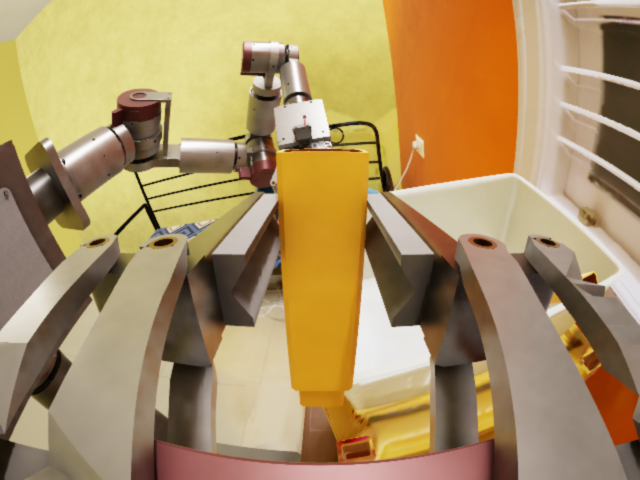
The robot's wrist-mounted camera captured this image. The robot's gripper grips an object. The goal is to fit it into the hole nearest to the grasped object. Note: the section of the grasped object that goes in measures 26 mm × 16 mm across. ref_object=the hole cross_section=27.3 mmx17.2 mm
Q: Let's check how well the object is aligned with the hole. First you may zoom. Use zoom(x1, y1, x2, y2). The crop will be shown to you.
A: zoom(180, 210, 440, 470)
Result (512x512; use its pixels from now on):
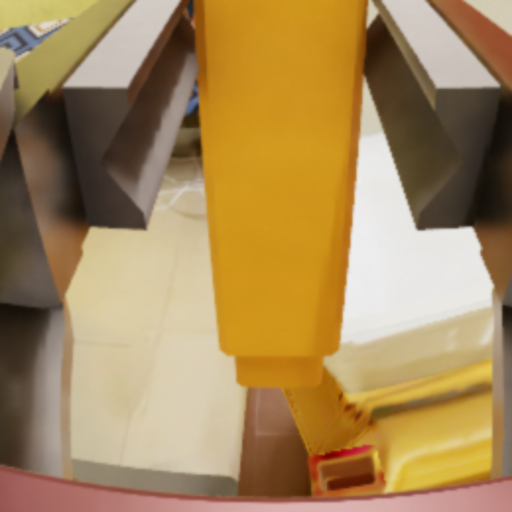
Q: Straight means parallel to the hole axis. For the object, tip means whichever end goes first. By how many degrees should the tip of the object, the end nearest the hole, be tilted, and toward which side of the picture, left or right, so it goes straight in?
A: 11.7° to the right
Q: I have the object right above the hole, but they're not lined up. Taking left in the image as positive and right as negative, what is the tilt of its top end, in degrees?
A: -11.7°
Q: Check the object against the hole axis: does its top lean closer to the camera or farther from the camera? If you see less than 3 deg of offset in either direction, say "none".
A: Farther
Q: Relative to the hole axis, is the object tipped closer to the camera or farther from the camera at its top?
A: Farther
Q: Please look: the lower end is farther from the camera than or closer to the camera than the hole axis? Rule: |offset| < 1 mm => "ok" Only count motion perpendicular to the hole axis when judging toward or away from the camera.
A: Farther
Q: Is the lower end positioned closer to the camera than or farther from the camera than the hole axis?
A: Farther
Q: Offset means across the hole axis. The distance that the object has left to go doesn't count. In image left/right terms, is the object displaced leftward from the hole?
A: Yes
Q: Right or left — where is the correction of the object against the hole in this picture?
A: Right
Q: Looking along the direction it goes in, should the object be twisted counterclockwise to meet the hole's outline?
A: Yes.
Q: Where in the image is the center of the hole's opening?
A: [346, 472]
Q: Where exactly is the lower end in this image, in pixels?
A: [279, 367]
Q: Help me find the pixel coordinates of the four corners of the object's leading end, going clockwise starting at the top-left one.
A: [239, 348], [319, 348], [322, 386], [236, 386]
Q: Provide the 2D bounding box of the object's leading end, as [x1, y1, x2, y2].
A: [236, 348, 322, 386]
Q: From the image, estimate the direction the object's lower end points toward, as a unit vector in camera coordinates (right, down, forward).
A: [0.00, 0.93, 0.36]
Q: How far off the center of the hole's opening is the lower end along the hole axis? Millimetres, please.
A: Unclear from nearly end-on: about 113 to 144 mm. A look from the side would settle it.
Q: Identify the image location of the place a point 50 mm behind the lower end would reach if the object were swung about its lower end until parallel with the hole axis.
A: [247, 283]
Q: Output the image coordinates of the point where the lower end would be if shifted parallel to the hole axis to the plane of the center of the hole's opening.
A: [318, 465]
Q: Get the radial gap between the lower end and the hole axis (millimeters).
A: 14.6 mm
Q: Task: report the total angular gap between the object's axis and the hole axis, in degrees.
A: 15.1 deg
